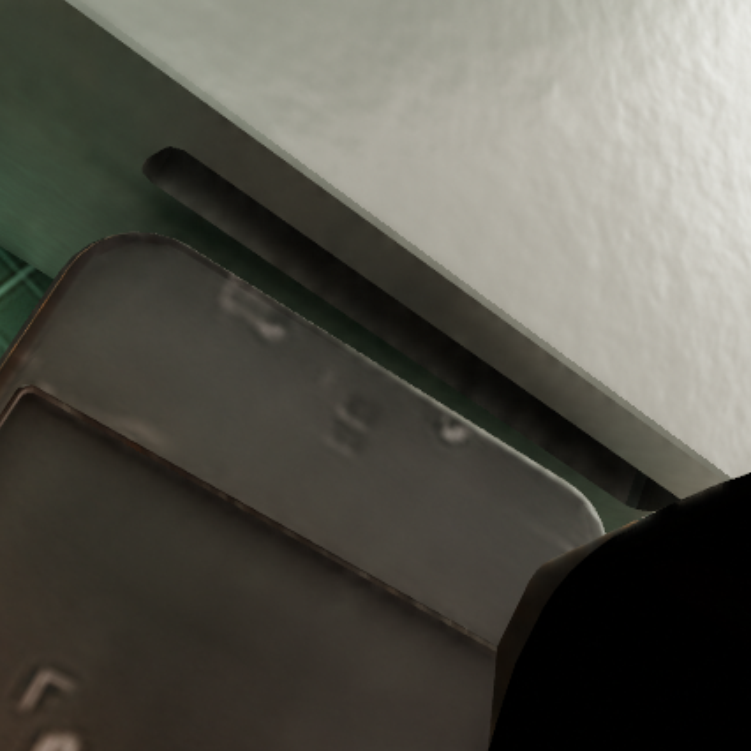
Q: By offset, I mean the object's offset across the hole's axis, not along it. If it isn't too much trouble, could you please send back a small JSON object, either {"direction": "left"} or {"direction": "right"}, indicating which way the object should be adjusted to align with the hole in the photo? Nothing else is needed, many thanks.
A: {"direction": "right"}

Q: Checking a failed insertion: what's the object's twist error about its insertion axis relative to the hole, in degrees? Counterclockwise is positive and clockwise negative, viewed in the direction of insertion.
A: 5°

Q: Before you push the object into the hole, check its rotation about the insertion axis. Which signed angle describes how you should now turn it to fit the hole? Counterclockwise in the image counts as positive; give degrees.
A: -5°

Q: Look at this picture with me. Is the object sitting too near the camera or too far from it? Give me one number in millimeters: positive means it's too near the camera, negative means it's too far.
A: -3.3 mm

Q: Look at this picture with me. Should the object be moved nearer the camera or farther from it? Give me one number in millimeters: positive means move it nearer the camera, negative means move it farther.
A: +3.3 mm
